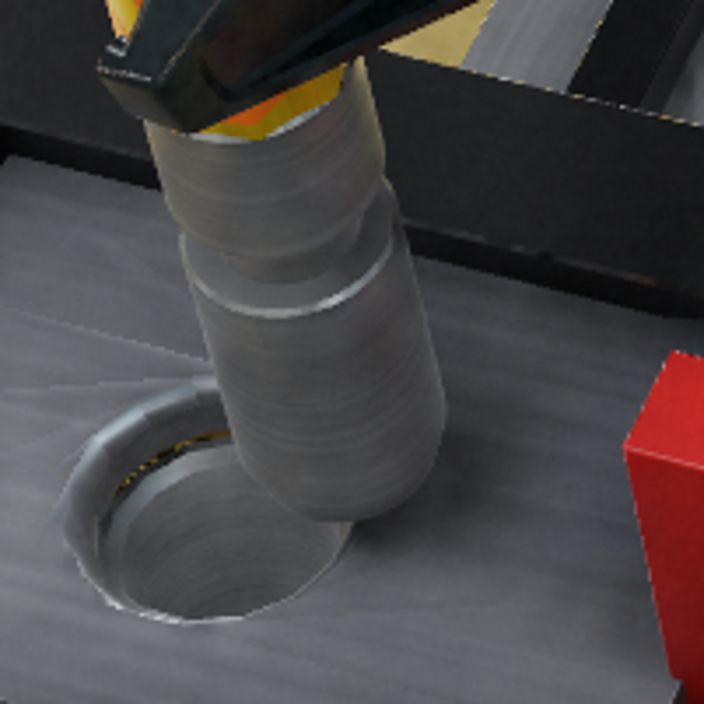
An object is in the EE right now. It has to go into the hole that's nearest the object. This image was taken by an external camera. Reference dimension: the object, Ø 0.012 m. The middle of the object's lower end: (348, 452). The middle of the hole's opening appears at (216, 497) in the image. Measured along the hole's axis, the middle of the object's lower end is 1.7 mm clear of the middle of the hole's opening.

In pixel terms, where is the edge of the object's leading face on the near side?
(368, 527)
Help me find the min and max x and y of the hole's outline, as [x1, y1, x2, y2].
[75, 383, 358, 614]
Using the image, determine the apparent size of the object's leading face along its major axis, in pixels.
196
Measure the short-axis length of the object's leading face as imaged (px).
153
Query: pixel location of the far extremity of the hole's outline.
(187, 386)
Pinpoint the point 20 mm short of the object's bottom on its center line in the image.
(289, 229)
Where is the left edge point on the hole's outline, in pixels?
(75, 535)
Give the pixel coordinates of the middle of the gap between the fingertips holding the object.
(24, 37)
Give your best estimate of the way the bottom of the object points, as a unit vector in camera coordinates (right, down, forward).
[0.18, 0.57, 0.80]
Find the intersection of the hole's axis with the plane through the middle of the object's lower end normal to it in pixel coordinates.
(211, 479)
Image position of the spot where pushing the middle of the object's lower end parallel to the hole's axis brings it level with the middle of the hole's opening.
(352, 470)
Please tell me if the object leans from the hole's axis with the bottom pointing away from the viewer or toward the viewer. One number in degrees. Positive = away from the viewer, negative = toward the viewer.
-0.7
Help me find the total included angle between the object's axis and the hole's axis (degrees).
0.7
